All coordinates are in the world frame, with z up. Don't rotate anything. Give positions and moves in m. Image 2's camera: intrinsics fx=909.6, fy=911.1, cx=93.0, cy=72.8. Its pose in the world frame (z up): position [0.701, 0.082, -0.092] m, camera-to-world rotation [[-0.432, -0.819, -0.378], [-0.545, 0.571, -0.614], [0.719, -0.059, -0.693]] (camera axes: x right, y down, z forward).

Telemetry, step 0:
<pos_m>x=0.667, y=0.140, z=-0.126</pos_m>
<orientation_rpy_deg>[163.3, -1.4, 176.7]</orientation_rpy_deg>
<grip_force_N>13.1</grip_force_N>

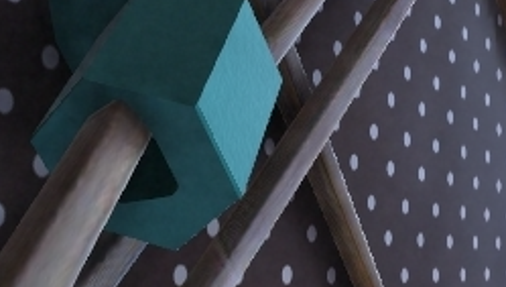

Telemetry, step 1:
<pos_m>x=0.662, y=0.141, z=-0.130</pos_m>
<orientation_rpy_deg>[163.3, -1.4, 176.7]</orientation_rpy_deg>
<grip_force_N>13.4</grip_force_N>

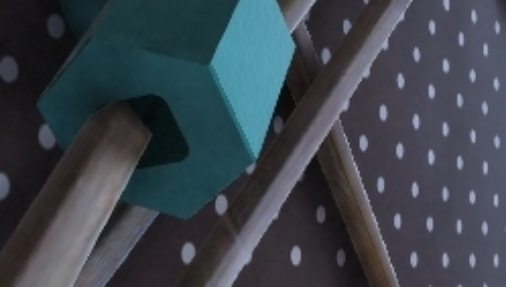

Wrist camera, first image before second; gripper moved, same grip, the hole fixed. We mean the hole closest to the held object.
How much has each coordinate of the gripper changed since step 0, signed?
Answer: x=-0.005, y=0.001, z=-0.004

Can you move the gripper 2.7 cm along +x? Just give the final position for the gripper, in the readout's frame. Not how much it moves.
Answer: x=0.689, y=0.141, z=-0.130

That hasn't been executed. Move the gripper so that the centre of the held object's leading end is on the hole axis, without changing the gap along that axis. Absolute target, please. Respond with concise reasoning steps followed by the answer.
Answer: Now at x=0.662, y=0.141, z=-0.130
Move by x=-0.002, y=-0.001, z=0.002
x: 0.662 - 0.002 = 0.660
y: 0.141 - 0.001 = 0.140
z: -0.130 + 0.002 = -0.128
Answer: x=0.660, y=0.140, z=-0.128
